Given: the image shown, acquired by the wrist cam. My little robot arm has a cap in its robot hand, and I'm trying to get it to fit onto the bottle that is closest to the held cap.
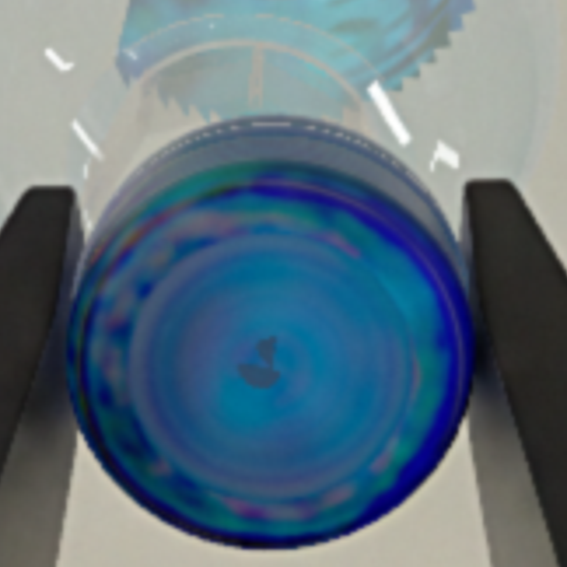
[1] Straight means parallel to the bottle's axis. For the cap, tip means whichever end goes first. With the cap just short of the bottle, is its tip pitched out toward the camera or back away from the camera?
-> Back away from the camera
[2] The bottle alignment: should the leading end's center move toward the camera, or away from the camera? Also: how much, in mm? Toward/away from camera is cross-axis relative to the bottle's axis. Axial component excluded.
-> toward, 1.8 mm
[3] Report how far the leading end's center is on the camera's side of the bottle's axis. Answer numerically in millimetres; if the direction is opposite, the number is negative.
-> -1.8
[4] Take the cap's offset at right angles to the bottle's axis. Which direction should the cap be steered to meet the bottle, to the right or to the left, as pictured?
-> It should be steered to the left.
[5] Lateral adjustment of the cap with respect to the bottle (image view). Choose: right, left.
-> Left
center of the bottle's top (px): (234, 238)
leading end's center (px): (273, 297)
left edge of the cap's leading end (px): (80, 287)
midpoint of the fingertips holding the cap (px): (248, 219)
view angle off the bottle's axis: 28 degrees
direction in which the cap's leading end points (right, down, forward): [-0.04, -0.20, 0.98]
